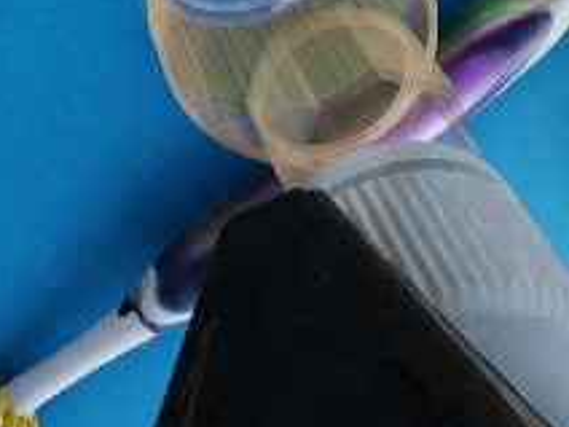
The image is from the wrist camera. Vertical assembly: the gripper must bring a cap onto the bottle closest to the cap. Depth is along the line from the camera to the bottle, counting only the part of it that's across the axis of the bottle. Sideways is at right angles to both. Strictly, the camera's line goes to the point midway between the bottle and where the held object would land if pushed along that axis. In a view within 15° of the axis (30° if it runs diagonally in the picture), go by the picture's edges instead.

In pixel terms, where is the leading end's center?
(381, 266)

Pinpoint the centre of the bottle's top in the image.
(382, 163)

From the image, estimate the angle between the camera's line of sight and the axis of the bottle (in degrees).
37 deg

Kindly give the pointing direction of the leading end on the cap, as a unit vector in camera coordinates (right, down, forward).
[-0.31, -0.41, 0.86]

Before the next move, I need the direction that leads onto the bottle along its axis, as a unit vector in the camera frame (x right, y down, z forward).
[-0.29, -0.35, 0.89]

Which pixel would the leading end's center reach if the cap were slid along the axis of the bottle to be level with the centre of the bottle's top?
(324, 157)

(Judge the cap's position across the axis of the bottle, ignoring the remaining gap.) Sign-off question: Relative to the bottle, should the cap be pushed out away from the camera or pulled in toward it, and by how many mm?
Out away from the camera, 5 mm

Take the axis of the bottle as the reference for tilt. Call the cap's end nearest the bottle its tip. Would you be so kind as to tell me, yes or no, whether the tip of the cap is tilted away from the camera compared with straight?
No

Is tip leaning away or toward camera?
toward
